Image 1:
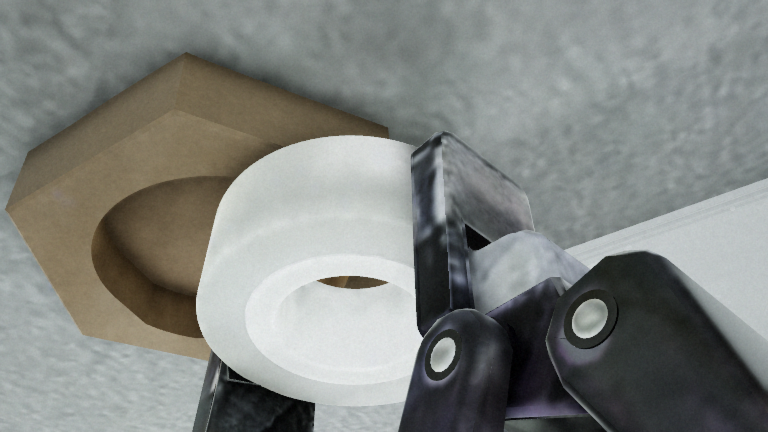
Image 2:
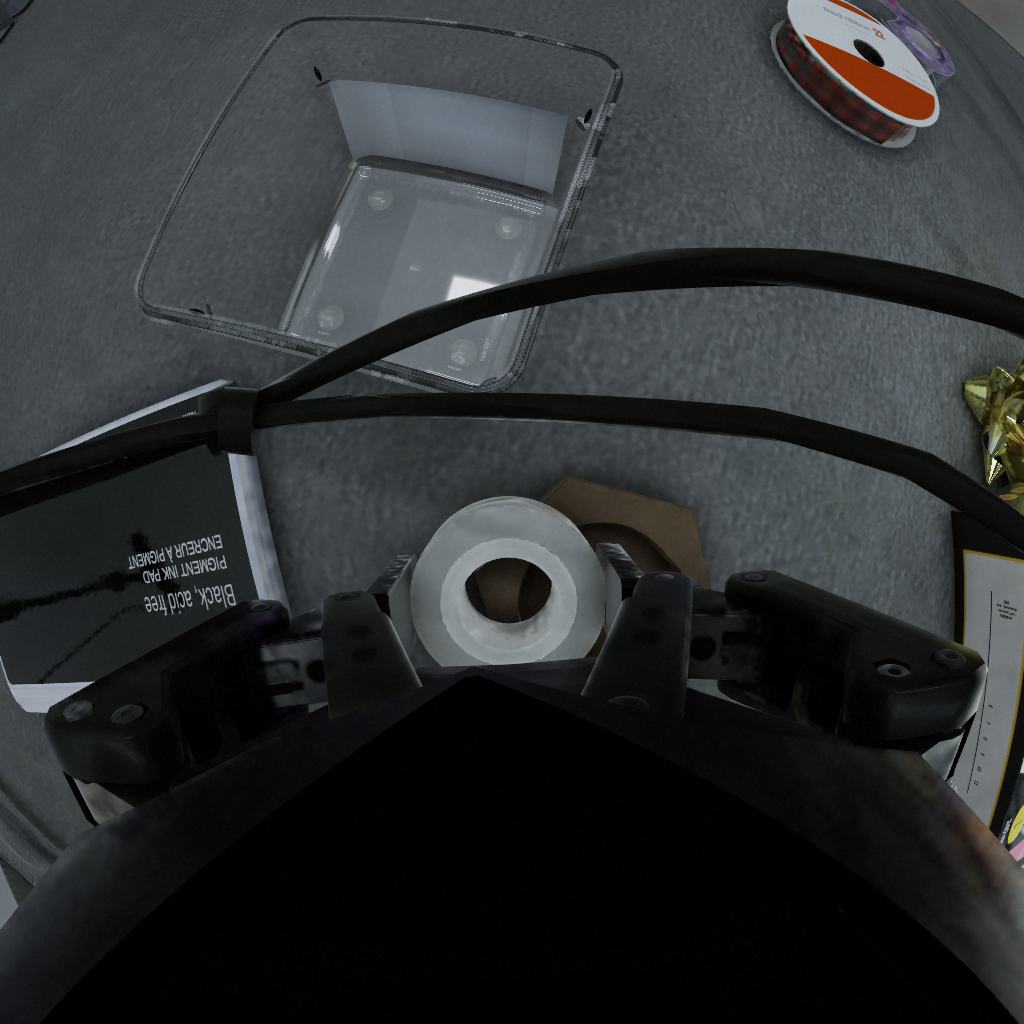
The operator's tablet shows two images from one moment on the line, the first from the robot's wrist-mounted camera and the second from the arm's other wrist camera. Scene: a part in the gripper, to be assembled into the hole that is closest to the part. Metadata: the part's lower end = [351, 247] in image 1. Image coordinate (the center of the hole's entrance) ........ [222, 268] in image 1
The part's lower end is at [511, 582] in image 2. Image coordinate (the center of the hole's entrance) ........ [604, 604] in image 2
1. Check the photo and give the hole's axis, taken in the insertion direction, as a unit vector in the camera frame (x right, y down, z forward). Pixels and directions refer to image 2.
[-0.01, -0.07, 1.00]
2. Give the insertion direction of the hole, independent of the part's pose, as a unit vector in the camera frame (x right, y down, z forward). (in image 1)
[-0.07, -0.73, 0.68]
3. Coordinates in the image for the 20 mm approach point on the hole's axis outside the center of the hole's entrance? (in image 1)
[213, 348]
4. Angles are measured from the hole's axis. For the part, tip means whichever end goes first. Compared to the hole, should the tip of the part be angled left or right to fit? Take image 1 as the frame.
Left.
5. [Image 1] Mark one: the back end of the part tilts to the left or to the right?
left
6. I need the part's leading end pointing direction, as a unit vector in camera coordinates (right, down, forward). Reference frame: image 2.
[-0.01, -0.16, 0.99]
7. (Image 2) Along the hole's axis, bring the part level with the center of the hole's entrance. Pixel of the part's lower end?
[511, 577]
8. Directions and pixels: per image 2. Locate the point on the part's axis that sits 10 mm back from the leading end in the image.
[512, 593]
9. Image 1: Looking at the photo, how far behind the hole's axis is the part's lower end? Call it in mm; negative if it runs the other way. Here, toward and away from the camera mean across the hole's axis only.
-18
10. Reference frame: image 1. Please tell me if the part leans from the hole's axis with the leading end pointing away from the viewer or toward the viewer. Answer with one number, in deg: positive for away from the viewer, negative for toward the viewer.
3
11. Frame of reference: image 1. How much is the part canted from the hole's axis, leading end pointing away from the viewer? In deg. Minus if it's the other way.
3
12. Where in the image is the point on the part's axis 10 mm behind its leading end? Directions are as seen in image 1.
[349, 286]
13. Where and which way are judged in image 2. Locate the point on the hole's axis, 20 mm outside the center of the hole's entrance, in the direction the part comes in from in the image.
[617, 621]
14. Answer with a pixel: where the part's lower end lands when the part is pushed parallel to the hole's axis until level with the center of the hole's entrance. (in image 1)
[349, 216]
